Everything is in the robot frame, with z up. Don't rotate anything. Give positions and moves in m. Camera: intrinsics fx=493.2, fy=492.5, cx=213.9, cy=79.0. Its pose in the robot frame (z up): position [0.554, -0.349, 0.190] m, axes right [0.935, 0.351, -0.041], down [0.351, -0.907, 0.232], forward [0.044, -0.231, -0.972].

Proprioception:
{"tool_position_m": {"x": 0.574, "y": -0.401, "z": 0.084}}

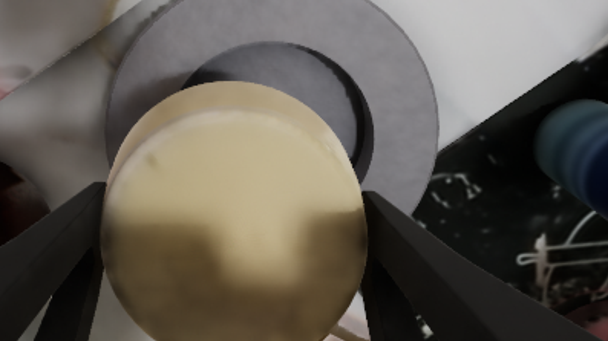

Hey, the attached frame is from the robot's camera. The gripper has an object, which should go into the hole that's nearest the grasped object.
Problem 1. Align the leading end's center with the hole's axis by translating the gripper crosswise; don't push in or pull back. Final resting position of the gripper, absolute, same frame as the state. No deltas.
{"x": 0.584, "y": -0.393, "z": 0.084}
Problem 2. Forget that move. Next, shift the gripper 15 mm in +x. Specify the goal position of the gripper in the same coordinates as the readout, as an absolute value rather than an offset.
{"x": 0.589, "y": -0.401, "z": 0.084}
